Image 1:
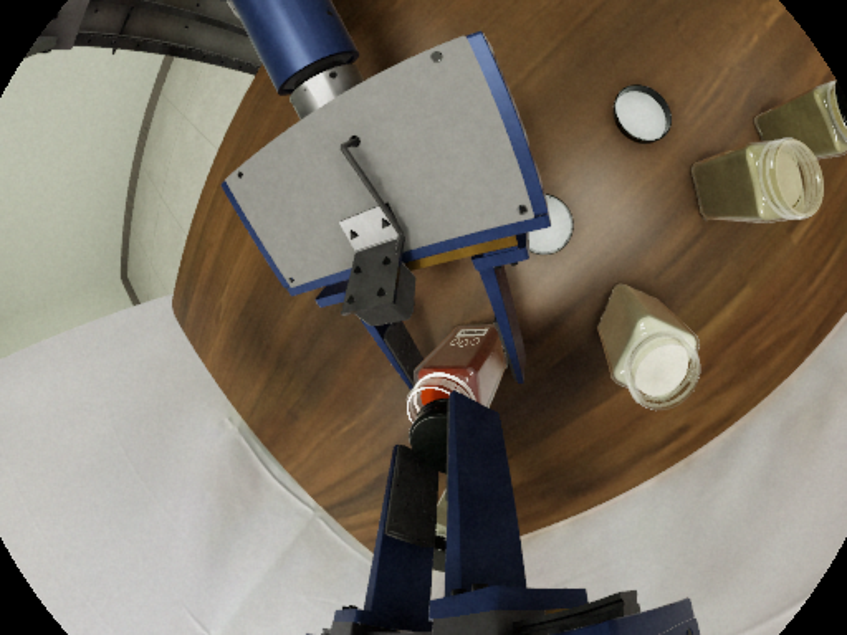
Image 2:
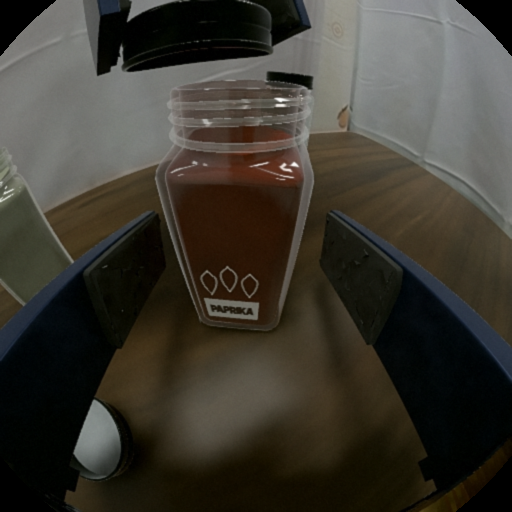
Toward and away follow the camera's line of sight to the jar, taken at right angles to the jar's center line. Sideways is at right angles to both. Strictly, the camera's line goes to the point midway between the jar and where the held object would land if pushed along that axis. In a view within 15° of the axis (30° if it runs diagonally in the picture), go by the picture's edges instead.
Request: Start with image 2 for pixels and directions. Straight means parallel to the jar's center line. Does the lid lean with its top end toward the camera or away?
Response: away
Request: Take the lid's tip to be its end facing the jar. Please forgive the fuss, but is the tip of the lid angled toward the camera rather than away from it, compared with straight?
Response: Yes
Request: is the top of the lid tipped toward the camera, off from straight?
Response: no
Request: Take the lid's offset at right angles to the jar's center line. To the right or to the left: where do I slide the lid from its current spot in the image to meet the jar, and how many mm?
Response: To the right, 11.1 mm
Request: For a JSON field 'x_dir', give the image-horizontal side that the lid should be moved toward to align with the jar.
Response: right
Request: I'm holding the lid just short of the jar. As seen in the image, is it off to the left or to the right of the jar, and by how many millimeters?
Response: To the left, 11.1 mm
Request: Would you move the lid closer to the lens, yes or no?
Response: Yes
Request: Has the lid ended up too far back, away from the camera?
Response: Yes
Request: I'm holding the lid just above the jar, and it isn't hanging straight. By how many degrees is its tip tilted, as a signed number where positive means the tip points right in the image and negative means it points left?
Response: 2°
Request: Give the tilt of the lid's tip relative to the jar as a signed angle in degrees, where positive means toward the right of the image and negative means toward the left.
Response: +2°
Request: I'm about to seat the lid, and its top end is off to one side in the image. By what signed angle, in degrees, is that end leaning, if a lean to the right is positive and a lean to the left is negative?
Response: -2°
